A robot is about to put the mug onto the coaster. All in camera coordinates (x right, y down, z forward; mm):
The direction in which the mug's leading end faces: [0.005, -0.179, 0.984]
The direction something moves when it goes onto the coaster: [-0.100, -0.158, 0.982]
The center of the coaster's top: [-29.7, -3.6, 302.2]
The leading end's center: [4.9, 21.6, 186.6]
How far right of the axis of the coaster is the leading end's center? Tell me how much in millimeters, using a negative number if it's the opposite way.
23
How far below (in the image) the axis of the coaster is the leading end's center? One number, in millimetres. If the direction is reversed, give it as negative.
7
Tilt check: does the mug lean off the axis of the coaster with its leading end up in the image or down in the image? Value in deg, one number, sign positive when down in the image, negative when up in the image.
-1
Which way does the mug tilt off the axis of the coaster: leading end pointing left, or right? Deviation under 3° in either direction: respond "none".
Right
